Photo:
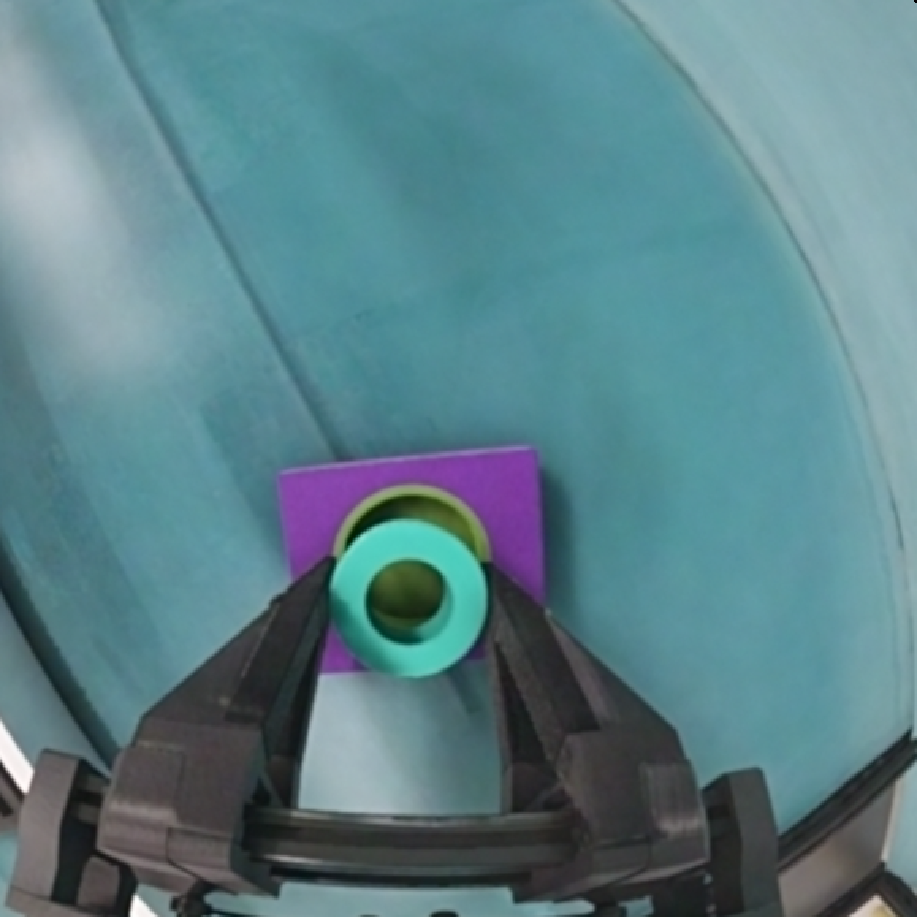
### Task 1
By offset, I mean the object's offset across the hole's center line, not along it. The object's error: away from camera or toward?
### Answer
Away from the camera.

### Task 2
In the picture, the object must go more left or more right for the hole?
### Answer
More right

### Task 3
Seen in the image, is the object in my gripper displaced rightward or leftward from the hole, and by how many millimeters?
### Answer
Leftward, 2.8 mm

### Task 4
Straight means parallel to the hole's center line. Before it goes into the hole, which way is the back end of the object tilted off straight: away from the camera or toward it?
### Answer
The back end is tilted 6.7° toward the camera.

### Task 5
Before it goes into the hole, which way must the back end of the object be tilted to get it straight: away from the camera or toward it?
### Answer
The back end must be tilted 6.7° away from the camera.
